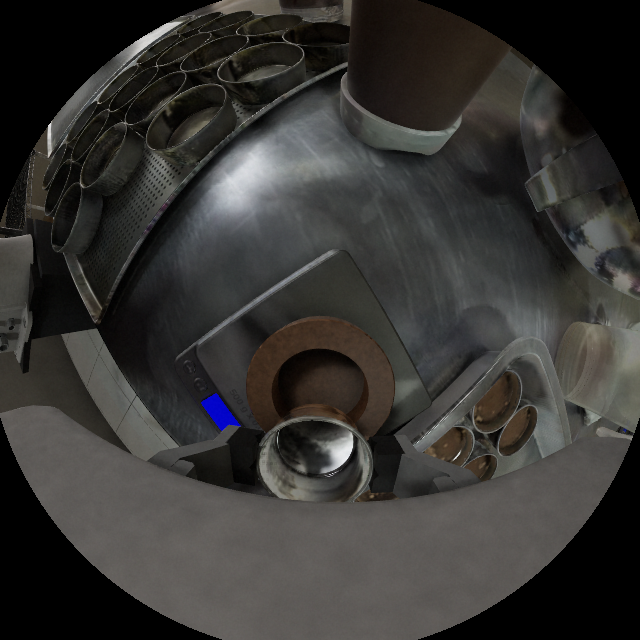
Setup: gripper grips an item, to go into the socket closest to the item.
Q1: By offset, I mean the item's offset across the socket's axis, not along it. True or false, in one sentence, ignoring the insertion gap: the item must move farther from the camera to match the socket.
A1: False, it must not move farther from the camera.

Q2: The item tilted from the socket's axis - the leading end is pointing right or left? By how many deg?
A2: 0°

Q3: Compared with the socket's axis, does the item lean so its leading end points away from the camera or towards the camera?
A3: away

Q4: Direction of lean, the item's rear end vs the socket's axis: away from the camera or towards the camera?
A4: towards

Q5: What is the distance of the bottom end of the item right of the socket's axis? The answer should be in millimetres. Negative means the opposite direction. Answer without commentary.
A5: 0.0

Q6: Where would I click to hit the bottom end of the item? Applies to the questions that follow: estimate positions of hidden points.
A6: [315, 443]

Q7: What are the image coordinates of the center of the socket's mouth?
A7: [319, 396]

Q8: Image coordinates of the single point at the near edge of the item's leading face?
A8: [319, 402]

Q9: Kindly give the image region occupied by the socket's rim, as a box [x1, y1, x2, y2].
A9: [271, 348, 368, 436]

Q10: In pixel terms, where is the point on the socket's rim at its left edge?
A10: [271, 391]

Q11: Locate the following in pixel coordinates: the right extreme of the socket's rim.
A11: [368, 398]

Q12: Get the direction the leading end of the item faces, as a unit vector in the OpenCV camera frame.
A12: [0.01, 0.09, 1.00]

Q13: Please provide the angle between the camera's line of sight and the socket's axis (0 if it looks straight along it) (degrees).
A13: 24°

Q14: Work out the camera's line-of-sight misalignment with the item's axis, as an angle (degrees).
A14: 26°

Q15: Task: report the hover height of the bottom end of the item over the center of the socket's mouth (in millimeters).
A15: 5.8 mm

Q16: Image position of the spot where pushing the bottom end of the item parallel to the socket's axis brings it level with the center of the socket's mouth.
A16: [316, 436]
